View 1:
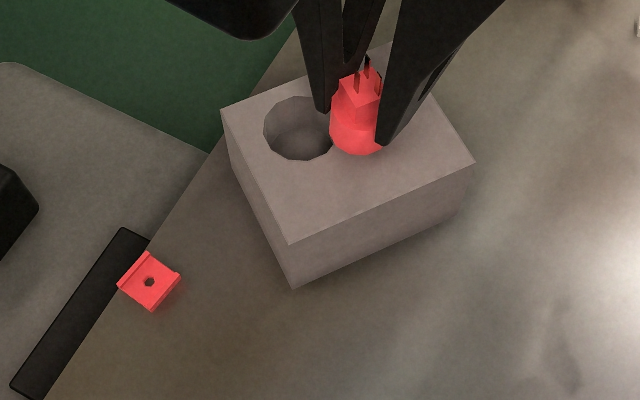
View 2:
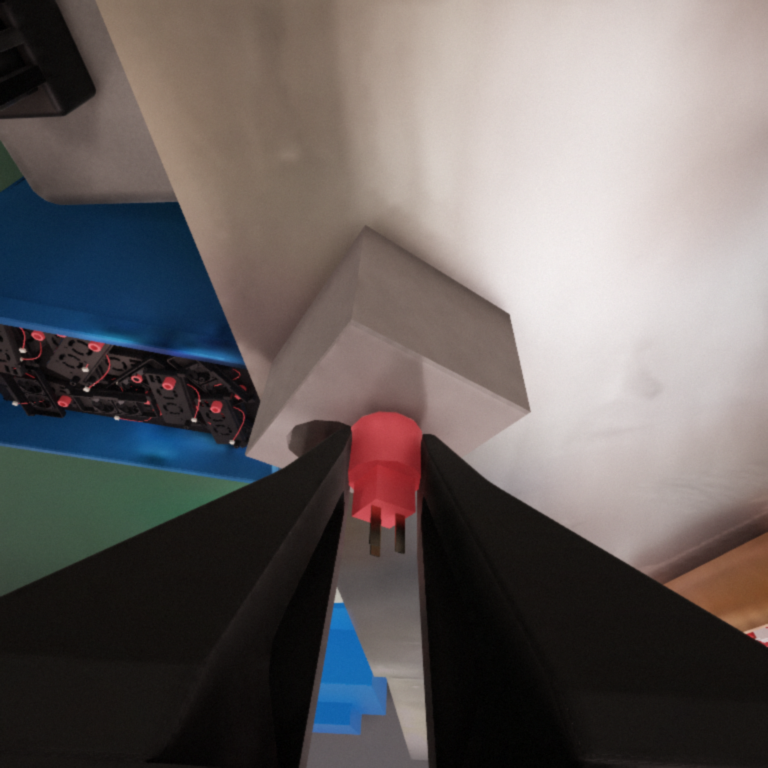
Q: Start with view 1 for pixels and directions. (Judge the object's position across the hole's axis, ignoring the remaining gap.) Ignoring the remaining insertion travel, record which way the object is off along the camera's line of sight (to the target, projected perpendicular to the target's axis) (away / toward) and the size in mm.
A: Toward, 0.7 mm
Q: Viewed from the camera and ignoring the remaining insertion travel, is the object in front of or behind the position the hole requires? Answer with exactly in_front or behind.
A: in_front
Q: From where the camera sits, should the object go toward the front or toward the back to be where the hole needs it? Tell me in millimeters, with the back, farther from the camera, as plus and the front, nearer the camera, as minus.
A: +0.7 mm
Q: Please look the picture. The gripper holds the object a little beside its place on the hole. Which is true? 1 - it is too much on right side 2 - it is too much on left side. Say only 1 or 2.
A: 1
